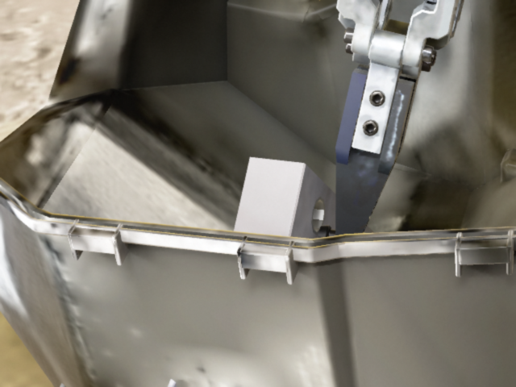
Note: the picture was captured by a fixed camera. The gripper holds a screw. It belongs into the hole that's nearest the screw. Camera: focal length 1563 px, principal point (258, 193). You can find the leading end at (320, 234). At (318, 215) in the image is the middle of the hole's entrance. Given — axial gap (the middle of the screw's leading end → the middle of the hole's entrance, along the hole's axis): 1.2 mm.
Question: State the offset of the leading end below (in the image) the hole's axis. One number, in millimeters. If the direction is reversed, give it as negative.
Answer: +6.5
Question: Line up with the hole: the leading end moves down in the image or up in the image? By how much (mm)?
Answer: Up, 6.5 mm
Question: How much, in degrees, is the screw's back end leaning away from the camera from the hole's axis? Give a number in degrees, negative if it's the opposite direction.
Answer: +5.4
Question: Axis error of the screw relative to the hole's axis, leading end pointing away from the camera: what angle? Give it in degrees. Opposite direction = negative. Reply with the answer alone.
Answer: -5.4
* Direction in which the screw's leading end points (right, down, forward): [-0.95, -0.09, 0.29]
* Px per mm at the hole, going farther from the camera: 1.0
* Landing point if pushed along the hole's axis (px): (317, 234)
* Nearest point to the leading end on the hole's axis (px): (321, 216)
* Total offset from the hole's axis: 6.7 mm
